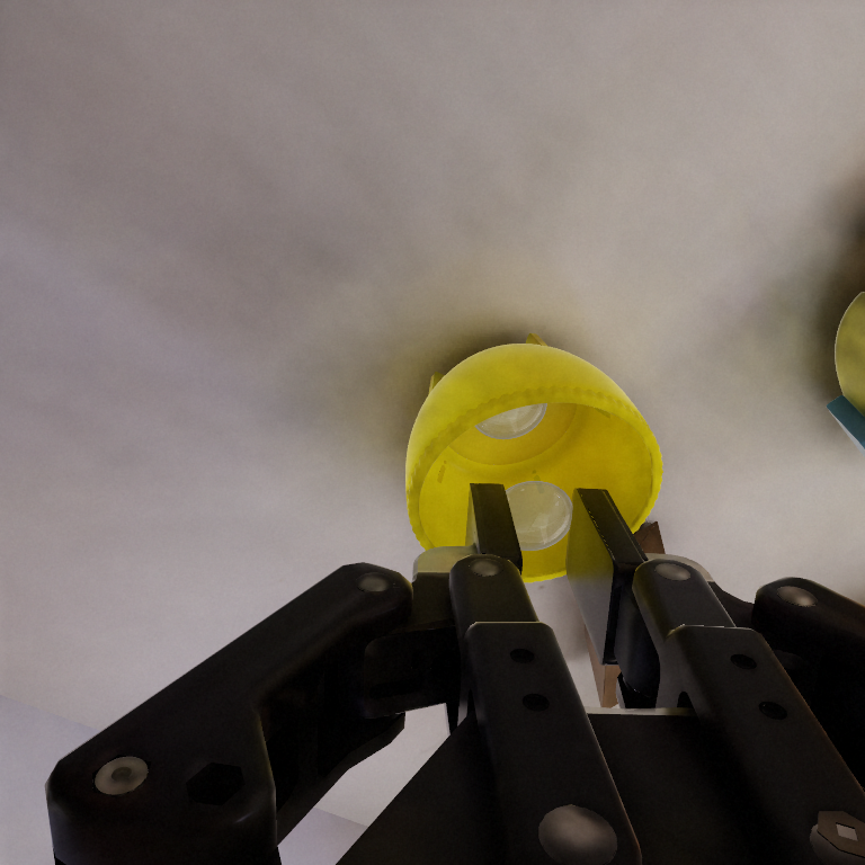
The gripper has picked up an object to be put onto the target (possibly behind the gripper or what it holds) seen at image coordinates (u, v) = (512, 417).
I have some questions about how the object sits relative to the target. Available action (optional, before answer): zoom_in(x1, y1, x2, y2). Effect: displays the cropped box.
zoom_in(410, 380, 610, 580)
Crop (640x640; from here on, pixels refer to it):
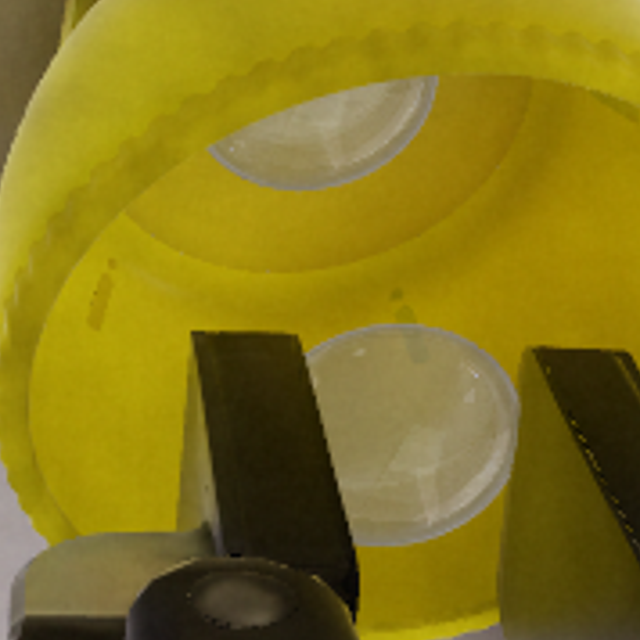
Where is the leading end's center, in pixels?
[384, 410]
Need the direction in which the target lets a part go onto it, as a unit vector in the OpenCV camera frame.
[-0.12, -0.62, 0.78]
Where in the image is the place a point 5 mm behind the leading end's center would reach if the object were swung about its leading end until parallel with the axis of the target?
[400, 460]
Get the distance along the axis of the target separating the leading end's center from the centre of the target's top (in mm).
23.2 mm
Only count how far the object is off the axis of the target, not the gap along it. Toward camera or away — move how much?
8.1 mm toward the camera.
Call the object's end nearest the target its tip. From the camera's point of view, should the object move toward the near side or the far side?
Toward the near side.
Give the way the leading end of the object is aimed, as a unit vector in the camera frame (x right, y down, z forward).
[-0.01, -0.64, 0.77]
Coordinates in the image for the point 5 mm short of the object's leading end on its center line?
[392, 461]
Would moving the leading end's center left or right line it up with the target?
right
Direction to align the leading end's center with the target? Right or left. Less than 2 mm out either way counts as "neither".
right
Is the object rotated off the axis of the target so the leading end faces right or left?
right
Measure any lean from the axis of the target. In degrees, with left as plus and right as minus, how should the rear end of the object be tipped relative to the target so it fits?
-6°
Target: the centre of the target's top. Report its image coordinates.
[326, 121]
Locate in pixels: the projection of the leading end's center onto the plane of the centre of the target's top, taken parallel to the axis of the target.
[319, 207]
